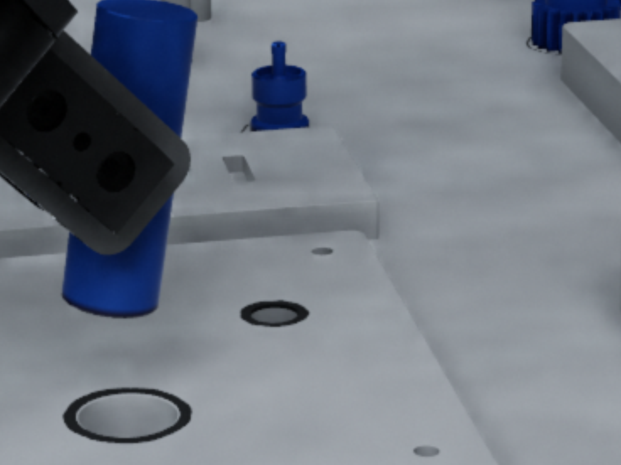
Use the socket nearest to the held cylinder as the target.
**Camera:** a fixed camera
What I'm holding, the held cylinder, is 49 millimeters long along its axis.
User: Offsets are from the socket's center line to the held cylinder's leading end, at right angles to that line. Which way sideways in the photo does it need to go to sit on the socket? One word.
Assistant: right
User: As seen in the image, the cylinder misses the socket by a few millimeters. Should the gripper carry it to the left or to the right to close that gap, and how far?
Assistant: To the right, 2 mm
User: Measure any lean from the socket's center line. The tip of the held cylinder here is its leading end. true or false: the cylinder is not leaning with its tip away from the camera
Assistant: true
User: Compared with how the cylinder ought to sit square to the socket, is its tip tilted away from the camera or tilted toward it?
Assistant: Toward it
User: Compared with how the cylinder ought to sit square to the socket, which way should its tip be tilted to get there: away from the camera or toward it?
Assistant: Away from the camera
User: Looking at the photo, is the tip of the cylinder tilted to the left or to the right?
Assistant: To the left.
